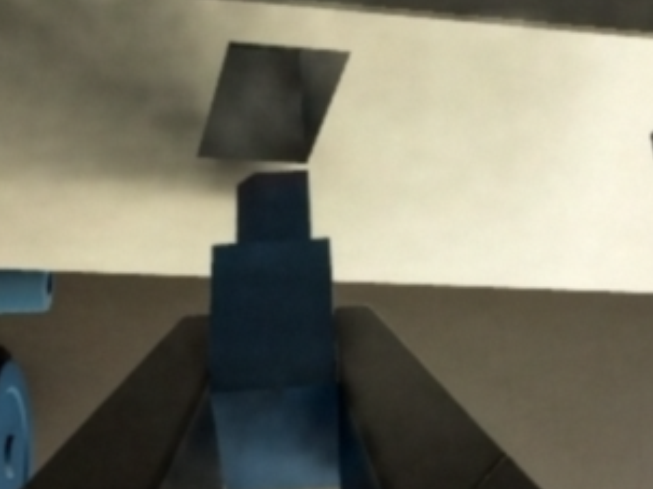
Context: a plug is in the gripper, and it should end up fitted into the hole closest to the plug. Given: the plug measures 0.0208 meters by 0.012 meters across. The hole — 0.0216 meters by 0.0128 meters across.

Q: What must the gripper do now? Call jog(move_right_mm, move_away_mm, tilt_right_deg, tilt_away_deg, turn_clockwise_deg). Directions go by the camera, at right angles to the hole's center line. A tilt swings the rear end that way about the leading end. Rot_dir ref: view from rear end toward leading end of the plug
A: jog(-0.1, -12.8, 2, 6, 15)
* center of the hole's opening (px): [270, 106]
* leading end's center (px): [276, 216]
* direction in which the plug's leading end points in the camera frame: [-0.07, -0.68, 0.73]
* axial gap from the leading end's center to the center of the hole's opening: 6.2 mm
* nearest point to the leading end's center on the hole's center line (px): [272, 155]
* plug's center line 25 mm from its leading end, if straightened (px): [286, 436]
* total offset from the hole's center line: 12.8 mm
